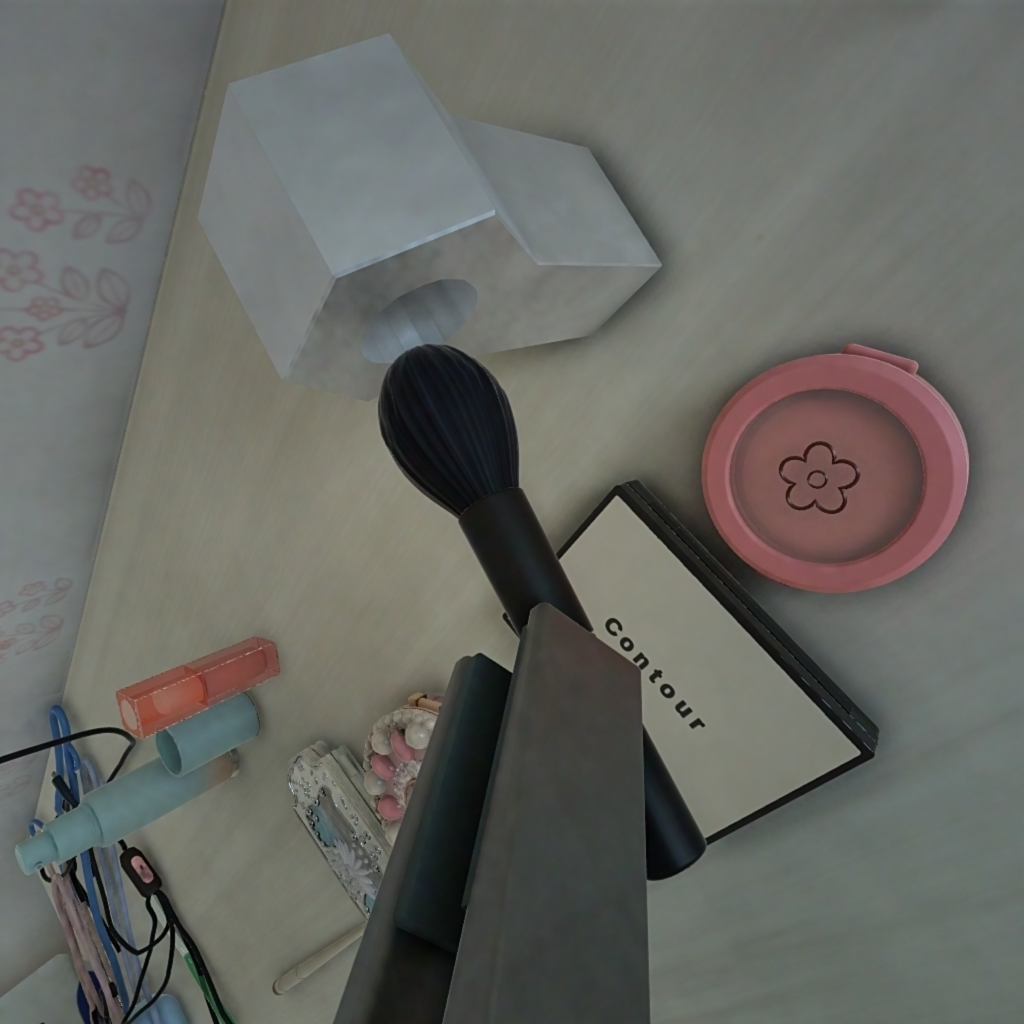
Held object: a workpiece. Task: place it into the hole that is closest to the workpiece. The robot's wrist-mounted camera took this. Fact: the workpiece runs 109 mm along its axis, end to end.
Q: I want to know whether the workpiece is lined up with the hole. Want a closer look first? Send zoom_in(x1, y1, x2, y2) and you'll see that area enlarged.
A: zoom_in(170, 230, 620, 680)
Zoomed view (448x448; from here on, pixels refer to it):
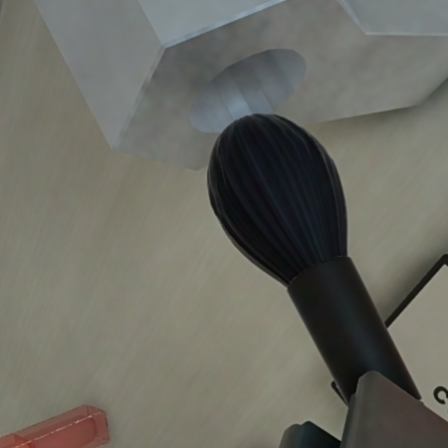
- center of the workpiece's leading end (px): [242, 127]
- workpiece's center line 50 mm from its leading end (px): [345, 326]
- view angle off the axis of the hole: 64 deg
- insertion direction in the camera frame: [-0.48, -0.86, 0.14]
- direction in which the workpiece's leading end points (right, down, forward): [-0.45, -0.85, 0.28]
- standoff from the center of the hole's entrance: 4.9 mm
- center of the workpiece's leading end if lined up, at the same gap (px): [260, 112]
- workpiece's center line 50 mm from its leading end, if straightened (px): [354, 328]
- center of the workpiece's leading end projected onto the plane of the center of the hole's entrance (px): [231, 108]
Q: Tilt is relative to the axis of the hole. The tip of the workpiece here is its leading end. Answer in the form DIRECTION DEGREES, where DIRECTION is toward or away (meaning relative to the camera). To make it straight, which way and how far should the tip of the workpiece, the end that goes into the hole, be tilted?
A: toward 8
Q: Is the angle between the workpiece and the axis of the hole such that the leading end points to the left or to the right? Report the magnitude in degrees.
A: right, 1 deg
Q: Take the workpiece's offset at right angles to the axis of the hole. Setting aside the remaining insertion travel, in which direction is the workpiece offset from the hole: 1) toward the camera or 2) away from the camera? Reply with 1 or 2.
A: 2
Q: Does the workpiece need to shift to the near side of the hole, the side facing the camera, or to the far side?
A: near
